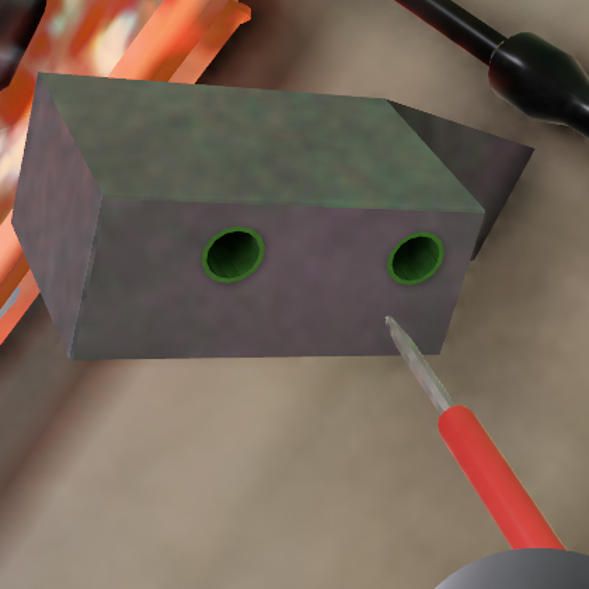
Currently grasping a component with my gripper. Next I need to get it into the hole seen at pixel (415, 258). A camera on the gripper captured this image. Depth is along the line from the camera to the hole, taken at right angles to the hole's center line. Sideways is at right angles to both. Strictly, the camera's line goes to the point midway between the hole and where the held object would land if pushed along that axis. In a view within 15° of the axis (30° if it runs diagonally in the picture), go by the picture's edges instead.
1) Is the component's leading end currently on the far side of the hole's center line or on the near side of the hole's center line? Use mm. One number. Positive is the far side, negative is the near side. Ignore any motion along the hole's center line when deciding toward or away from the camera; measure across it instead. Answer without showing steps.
-9.3
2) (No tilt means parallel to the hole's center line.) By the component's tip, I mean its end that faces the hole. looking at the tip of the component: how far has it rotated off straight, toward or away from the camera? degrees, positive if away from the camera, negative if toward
+1.6°
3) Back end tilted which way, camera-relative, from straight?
Toward the camera.
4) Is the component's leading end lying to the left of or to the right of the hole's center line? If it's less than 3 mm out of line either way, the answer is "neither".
Left
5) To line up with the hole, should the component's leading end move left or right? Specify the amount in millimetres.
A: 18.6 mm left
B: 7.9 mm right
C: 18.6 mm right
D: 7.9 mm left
B
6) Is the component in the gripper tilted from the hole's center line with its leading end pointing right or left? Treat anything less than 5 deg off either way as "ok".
ok
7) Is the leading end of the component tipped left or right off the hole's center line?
Right
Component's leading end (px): [388, 318]
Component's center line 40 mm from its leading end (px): [519, 518]
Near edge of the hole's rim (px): [404, 242]
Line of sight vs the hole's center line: 40.9 deg
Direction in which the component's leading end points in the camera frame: [-0.38, -0.49, 0.78]
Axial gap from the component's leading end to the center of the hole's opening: 16.8 mm
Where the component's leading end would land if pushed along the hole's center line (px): [339, 252]
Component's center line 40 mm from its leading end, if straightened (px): [531, 517]
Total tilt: 2.3 deg
